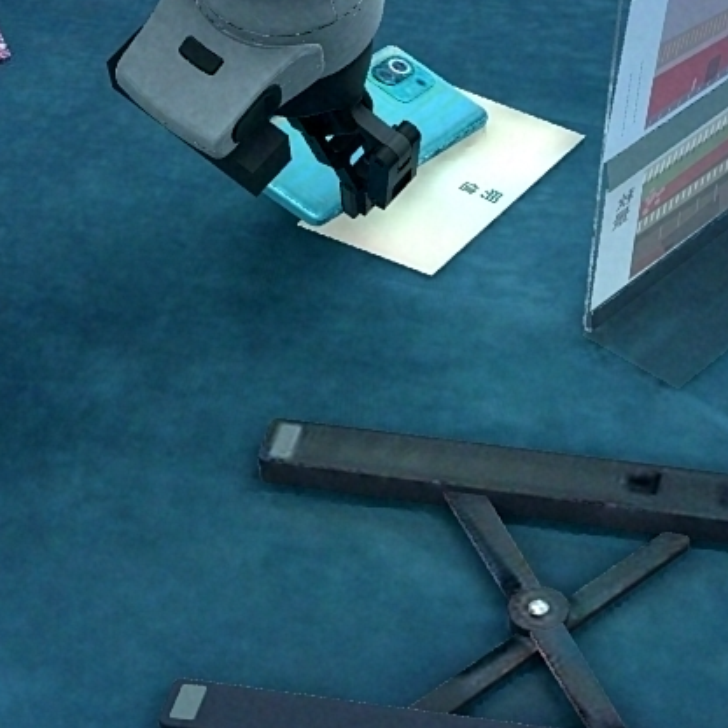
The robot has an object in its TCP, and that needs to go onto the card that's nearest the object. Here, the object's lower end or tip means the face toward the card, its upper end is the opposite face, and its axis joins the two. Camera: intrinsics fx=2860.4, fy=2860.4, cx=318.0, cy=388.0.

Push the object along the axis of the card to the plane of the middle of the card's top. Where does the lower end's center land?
x=360, y=181
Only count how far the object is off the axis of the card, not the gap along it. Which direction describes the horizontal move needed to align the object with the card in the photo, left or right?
Right
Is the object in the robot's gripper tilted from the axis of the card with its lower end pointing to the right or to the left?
left
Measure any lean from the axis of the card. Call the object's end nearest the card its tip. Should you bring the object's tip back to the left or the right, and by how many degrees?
The right, 21°
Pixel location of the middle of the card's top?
x=439, y=177
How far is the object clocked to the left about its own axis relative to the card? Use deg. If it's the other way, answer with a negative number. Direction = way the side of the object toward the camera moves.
1
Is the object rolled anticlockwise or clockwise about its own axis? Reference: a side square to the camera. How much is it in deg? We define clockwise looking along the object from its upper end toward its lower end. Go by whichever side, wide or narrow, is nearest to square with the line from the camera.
clockwise, 24°
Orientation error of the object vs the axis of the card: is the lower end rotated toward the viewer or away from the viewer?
away
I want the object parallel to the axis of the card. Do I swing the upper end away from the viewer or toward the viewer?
away
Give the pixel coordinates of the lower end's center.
x=356, y=141
